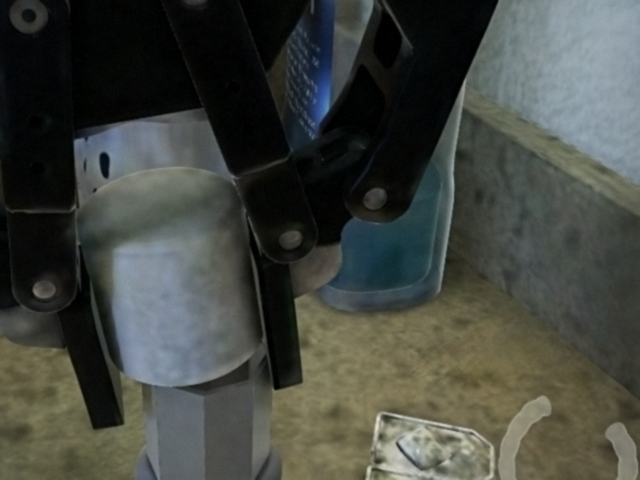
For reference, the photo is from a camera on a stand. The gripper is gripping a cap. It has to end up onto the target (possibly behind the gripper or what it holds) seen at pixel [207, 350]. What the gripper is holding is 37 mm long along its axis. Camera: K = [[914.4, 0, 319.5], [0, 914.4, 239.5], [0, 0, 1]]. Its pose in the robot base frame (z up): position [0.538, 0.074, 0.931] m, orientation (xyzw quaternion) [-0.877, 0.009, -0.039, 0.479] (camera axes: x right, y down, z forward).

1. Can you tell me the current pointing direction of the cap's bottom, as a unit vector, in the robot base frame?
[0.13, 0.00, -0.99]
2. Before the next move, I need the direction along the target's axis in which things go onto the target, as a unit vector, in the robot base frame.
[0.00, 0.00, -1.00]
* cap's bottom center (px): (187, 340)
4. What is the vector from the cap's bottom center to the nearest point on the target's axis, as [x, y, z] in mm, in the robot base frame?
[4.5, -1.4, 0.0]
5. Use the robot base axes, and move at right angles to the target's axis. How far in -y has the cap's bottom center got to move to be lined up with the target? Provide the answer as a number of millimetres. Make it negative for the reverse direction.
1.4
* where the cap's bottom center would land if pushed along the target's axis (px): (188, 346)
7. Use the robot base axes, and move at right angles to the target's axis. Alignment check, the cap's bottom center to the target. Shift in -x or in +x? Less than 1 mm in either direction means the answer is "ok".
+x
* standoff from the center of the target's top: 1.9 mm
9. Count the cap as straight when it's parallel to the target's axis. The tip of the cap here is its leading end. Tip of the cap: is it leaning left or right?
Right.
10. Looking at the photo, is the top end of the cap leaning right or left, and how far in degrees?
Left, 7°
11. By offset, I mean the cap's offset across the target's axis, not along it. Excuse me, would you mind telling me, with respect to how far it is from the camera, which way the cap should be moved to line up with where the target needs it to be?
Nearer the camera
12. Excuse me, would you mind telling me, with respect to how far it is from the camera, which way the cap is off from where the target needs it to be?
Too far from the camera
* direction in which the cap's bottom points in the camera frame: [0.07, 0.84, 0.54]
